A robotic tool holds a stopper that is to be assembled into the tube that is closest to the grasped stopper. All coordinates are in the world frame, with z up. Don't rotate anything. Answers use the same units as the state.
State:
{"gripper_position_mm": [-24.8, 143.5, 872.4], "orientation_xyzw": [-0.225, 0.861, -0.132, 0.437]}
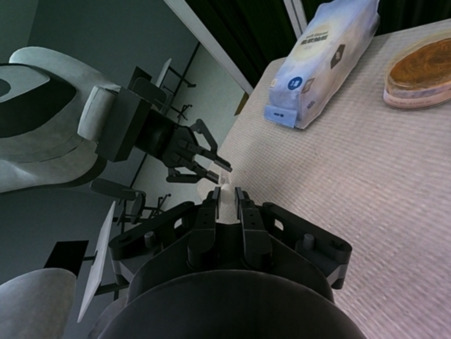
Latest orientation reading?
[-0.225, 0.861, -0.132, 0.437]
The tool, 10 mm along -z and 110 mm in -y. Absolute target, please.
[-24.8, 33.5, 862.4]
